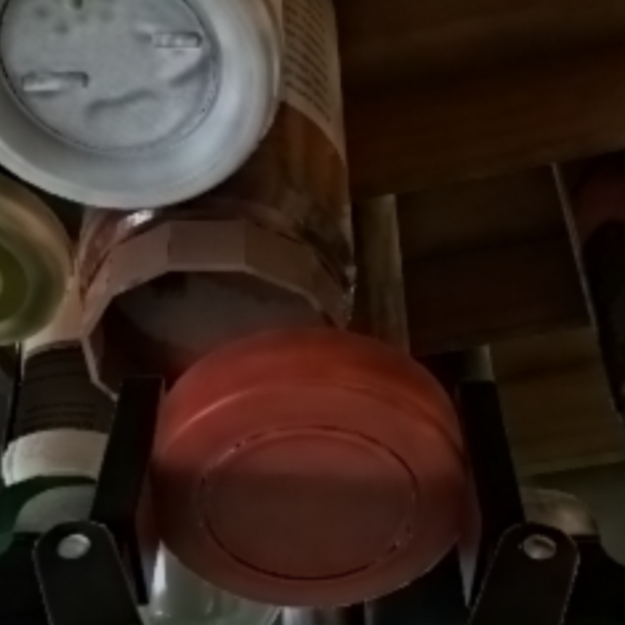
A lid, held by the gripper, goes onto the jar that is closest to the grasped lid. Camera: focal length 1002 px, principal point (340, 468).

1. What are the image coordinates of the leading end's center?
(308, 451)

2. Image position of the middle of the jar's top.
(215, 359)

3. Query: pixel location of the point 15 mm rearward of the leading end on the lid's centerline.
(308, 510)

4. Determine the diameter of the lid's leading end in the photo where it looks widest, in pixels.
306 px

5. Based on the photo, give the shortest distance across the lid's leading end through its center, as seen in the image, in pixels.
227 px

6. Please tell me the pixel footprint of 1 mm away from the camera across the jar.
3.5

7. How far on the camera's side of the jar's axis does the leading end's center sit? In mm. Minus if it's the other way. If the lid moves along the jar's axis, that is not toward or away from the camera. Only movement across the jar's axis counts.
-4.4

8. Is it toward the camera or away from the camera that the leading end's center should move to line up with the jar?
Toward

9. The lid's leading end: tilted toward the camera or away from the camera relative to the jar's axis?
Away

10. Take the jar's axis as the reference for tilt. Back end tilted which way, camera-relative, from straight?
Toward the camera.
